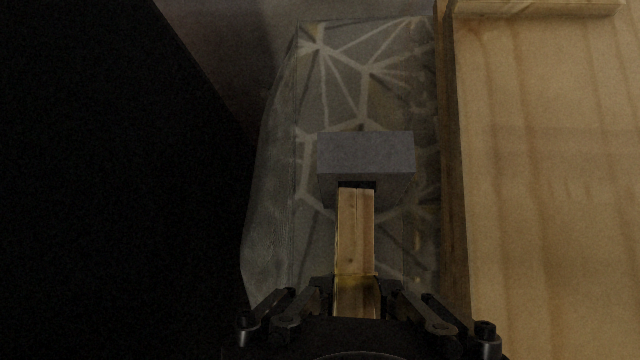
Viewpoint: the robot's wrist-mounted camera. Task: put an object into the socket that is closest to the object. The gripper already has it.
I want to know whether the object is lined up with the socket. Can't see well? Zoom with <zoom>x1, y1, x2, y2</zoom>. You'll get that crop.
<zoom>270, 140, 490, 360</zoom>
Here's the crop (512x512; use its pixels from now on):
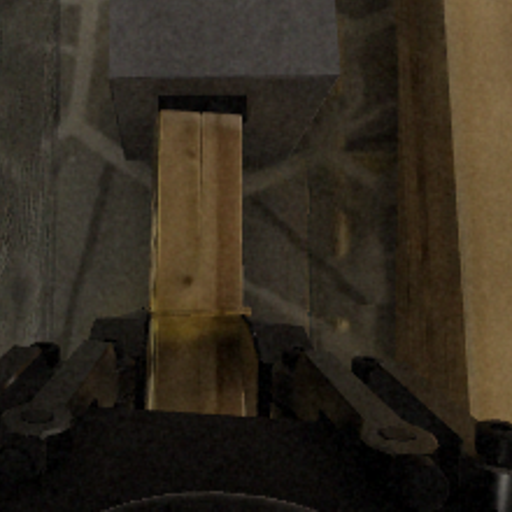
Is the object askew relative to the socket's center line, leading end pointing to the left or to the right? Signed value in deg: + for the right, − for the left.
2
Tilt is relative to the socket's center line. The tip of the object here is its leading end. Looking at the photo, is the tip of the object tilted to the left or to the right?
To the right.
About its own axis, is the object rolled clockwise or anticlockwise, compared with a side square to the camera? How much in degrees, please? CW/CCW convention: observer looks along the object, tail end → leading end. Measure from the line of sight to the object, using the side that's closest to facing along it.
10 deg clockwise
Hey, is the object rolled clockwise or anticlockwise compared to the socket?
Clockwise
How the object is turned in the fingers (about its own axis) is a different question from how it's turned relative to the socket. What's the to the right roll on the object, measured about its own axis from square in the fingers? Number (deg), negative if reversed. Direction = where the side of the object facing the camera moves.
9
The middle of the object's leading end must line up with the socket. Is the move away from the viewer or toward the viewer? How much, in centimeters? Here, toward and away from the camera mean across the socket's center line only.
Can't tell exactly from this view: probably between 1.2 cm toward and 0.1 cm toward. I'd look again from closer, or from another side.
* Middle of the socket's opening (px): [202, 109]
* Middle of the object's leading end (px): [196, 124]
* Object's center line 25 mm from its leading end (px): [196, 208]
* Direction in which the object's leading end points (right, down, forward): [0.04, -0.94, 0.34]
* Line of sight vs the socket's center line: 74 deg
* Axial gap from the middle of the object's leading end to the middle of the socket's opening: 0.4 cm
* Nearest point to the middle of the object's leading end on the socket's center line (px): [202, 121]
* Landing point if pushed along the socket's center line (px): [196, 113]
